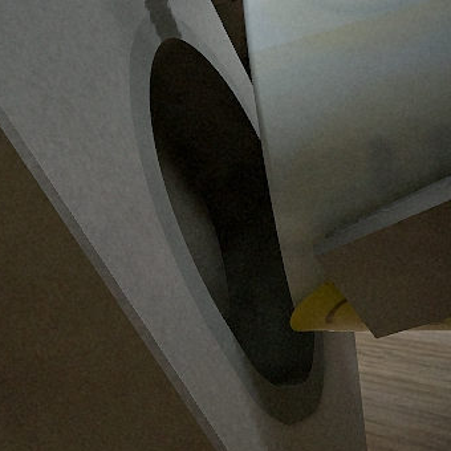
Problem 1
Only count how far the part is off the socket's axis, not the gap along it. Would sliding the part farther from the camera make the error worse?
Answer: Yes
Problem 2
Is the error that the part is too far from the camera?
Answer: Yes
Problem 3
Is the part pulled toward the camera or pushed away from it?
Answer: pushed
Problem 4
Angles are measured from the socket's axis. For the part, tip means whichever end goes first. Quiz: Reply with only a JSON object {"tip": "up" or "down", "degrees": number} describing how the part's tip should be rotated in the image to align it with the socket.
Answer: {"tip": "down", "degrees": 12}
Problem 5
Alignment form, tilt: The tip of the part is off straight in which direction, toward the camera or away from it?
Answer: The tip is off straight by 9° toward the camera.
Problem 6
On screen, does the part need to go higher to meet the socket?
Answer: No
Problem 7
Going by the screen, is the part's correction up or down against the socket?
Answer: The correction is down on the screen.
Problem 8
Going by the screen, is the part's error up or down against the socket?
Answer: The error is up on the screen.
